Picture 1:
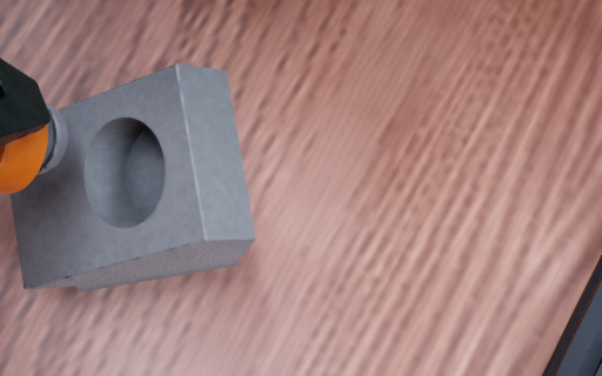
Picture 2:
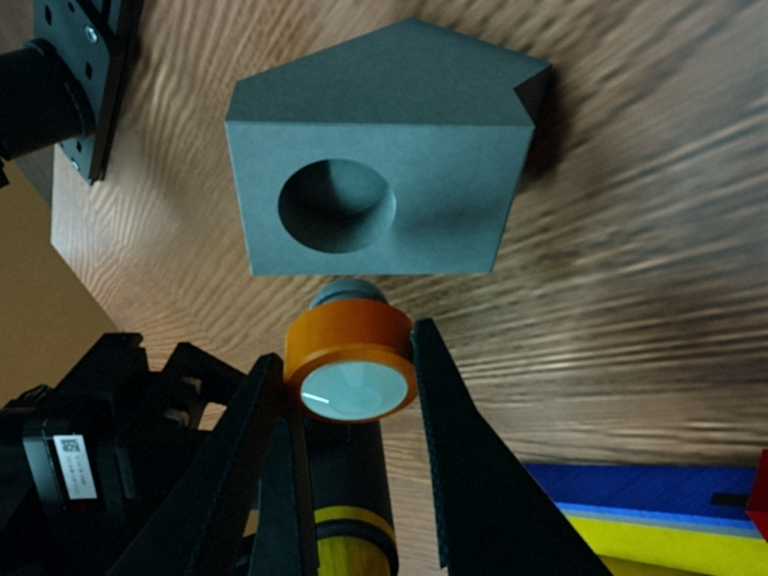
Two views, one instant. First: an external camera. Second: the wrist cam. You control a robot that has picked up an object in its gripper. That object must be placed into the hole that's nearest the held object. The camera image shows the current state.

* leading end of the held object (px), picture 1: (46, 138)
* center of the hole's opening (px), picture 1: (123, 172)
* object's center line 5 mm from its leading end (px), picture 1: (32, 137)
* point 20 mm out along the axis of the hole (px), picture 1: (74, 171)
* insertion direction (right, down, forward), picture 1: [0.58, 0.01, 0.82]
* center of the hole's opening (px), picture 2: (337, 210)
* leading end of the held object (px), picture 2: (349, 301)
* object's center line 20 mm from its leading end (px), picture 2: (353, 364)
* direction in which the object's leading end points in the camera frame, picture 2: [-0.09, -0.72, 0.69]
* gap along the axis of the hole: 26 mm
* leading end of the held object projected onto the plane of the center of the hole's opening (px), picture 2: (346, 237)
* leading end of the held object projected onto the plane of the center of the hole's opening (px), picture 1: (111, 142)
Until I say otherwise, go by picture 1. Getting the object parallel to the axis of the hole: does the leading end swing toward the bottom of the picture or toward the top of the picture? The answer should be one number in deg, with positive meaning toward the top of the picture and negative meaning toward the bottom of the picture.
0
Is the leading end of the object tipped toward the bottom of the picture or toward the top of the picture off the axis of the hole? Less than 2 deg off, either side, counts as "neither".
neither
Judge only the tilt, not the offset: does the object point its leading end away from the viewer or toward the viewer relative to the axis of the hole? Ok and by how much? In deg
1 deg toward
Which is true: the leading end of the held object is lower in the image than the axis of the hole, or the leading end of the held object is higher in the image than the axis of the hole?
higher
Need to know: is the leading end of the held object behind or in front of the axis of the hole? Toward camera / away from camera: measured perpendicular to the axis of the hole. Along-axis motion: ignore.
behind
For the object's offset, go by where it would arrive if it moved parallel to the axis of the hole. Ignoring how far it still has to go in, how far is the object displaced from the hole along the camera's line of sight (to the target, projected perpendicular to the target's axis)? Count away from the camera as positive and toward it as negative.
+5 mm
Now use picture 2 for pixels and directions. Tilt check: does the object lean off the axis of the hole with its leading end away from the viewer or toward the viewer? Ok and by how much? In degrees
0 deg
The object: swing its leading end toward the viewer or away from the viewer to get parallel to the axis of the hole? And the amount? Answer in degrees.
0 deg
